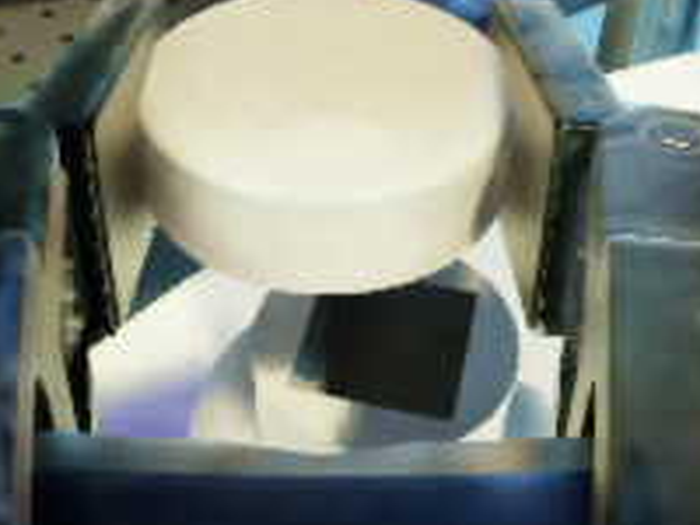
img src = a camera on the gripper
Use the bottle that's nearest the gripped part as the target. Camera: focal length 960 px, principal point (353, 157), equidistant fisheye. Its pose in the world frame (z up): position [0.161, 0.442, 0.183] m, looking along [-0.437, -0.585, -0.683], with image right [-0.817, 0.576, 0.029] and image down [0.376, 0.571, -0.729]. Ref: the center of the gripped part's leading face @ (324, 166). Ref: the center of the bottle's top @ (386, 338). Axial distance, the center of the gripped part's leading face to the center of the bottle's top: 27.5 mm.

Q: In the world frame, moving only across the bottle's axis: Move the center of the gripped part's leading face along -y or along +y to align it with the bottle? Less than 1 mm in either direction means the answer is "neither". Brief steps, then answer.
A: Move right ≈ 8.4 mm, along [-0.79, 0.61, 0.00]
Move to the far side ≈ -2.6 mm, along [-0.61, -0.79, 0.00]
y: 8.4 × 0.61 + -2.6 × -0.79 = 7.2 mm
So: +y
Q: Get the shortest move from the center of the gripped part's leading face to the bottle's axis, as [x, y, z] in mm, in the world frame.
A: [-5.0, 7.1, 0.0]
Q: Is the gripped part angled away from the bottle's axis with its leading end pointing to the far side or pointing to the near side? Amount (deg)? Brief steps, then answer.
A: Leading end at (324, 166)
10 mm back along its center line: (325, 90)
If it were straight, that would be at (325, 96)
The difference has a component of 5.9 px to the far side
At about 6.16 px/mm, that's 5.9 / 6.16 = 1.0 mm
Its rear end leans asin(1.0 / 10) = 6° that way, so its leading end points to the near side
So: 6° to the near side
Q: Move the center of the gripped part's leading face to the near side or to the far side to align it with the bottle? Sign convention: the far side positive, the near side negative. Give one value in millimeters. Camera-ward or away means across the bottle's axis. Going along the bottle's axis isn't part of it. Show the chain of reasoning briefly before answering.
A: Leading end at (324, 166), bottle at (386, 338)
Gap along the axis ≈ 27.5 mm
Pushed straight on, it lands at (323, 318)
Its miss has a component of 16.0 px to the far side
Scale that way ≈ 6.15 px/mm
Offset = 16.0 / 6.15 = 2.6 mm
So: -2.6
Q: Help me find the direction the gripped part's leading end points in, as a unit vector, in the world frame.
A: [0.05, 0.08, -1.00]
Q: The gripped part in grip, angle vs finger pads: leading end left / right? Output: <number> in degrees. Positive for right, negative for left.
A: -1
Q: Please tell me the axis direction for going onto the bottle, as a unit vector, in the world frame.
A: [0.00, 0.00, -1.00]
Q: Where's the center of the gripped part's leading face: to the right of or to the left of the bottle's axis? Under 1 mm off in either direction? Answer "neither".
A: left
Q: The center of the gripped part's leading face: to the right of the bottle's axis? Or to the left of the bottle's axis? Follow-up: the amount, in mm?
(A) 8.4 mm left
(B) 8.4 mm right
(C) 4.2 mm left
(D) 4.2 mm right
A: A
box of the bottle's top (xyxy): [251, 238, 518, 455]
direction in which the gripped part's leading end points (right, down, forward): [-0.03, 0.79, 0.61]
